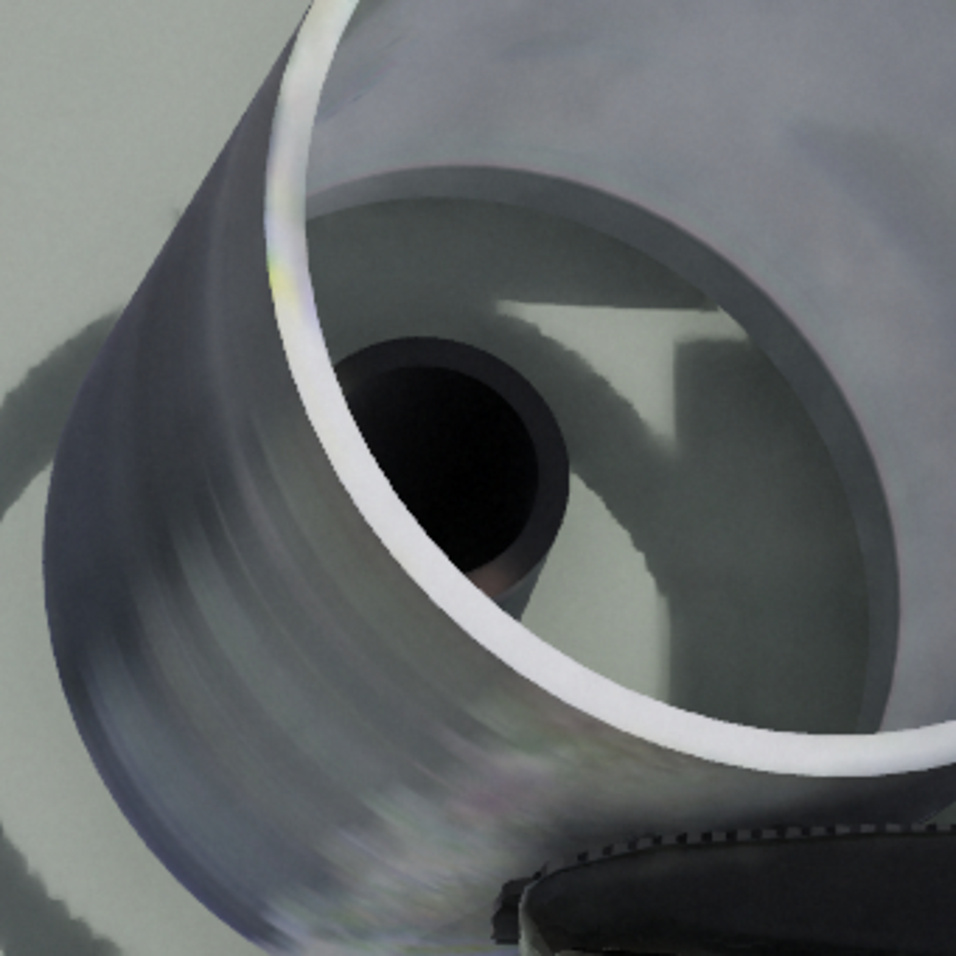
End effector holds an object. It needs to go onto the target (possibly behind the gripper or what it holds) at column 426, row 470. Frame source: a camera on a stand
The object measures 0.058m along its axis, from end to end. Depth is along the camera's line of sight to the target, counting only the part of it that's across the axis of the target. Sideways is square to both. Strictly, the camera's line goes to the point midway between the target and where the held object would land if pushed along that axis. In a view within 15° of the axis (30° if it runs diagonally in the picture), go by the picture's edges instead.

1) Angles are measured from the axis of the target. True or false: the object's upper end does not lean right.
false

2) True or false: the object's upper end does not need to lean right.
true

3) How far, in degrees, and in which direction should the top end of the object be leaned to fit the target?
8° to the left

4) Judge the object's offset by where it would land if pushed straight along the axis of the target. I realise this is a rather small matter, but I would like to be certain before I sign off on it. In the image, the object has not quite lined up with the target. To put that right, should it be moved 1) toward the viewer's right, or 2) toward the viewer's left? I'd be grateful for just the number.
2

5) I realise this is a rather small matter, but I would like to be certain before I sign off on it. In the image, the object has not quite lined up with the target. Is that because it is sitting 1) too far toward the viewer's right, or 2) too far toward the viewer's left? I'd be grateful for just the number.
1

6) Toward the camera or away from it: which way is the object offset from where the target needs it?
Toward

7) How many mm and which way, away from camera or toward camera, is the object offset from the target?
7.7 mm toward the camera.

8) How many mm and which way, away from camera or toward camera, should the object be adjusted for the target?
7.7 mm away from the camera.
